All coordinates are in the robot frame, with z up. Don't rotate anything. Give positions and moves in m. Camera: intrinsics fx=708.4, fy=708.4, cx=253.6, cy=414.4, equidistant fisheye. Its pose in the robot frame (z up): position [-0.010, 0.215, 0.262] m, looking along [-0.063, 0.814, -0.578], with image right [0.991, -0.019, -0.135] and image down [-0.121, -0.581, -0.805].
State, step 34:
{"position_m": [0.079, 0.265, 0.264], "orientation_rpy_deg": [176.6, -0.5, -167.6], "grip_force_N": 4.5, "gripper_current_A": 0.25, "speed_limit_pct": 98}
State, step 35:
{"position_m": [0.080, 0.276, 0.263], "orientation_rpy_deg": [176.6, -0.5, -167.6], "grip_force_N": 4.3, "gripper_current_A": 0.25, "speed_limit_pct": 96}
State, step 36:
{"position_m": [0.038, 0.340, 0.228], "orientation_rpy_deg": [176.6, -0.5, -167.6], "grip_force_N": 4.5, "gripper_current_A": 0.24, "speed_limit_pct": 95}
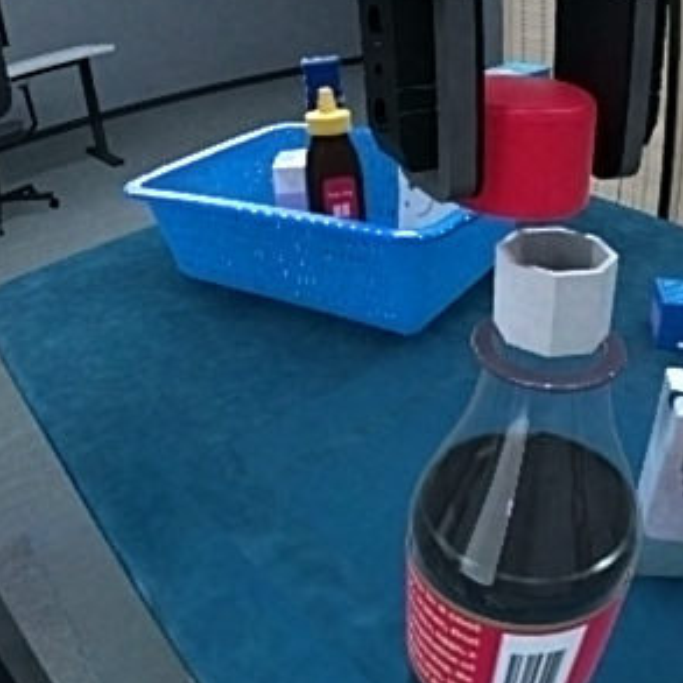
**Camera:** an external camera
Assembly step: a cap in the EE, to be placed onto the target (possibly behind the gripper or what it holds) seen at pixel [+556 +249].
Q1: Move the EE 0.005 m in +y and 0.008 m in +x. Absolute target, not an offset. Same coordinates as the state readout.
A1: [0.046, 0.345, 0.228]

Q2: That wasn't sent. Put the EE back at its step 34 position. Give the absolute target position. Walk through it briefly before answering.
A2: Now at [0.038, 0.340, 0.228]
Move by [0.041, -0.075, 0.036]
x: 0.038 + 0.041 = 0.079
y: 0.340 - 0.075 = 0.265
z: 0.228 + 0.036 = 0.264
Answer: [0.079, 0.265, 0.264]
